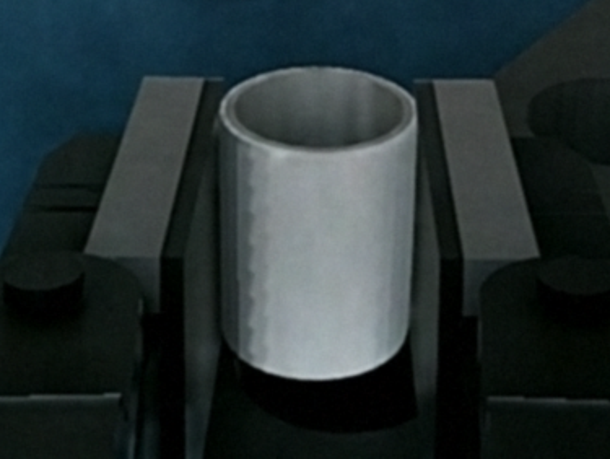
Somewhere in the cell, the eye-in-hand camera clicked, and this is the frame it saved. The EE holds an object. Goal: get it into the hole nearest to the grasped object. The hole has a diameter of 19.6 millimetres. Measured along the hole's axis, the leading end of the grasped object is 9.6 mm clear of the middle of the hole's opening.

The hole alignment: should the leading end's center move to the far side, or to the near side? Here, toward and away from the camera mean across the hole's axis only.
far side
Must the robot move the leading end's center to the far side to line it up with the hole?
yes
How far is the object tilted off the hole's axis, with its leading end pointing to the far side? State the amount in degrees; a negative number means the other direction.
-3.9
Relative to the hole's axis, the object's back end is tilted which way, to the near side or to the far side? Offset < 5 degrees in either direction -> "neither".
neither
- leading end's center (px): [314, 328]
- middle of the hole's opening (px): [343, 360]
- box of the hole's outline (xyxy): [234, 295, 452, 432]
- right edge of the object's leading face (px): [407, 330]
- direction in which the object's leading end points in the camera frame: [-0.03, 0.95, 0.30]
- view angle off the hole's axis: 52.7 degrees
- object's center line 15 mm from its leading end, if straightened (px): [317, 174]
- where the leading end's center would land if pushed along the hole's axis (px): [312, 421]
